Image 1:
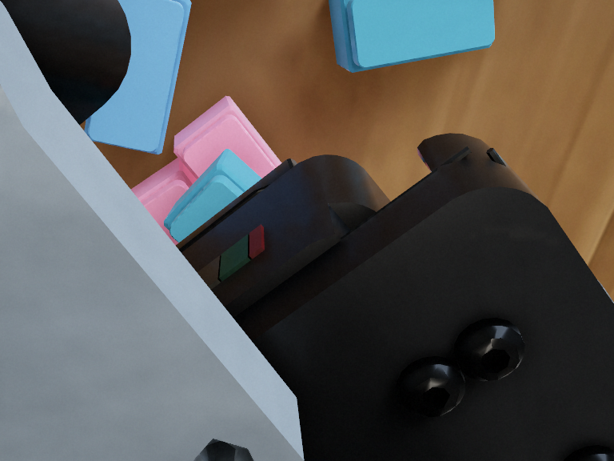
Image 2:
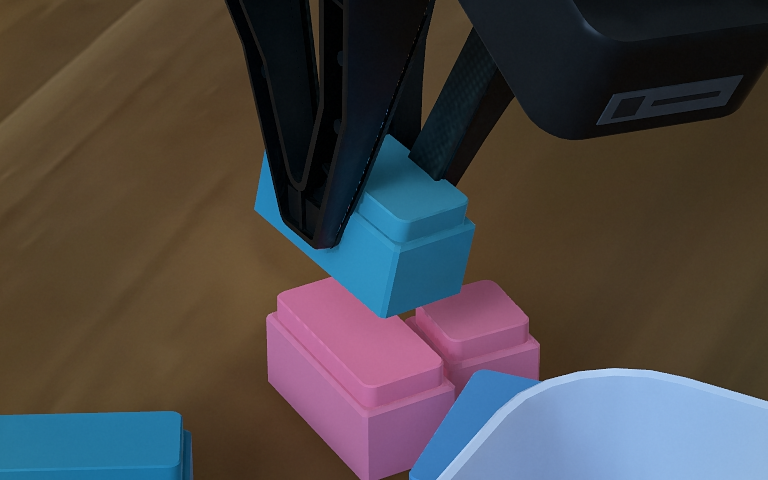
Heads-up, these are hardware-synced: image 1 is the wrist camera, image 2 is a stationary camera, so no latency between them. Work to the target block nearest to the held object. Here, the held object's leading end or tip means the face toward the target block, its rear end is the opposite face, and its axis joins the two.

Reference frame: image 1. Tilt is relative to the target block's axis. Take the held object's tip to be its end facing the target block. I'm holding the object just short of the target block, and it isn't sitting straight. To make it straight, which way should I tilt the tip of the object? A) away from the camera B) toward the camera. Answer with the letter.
B
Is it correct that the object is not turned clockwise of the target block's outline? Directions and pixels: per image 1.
Yes
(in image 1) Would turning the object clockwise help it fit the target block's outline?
Yes.
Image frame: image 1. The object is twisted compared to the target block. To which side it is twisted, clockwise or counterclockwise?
Counterclockwise
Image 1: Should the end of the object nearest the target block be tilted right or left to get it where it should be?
left
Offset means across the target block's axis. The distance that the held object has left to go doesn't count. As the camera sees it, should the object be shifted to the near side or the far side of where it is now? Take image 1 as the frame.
the near side
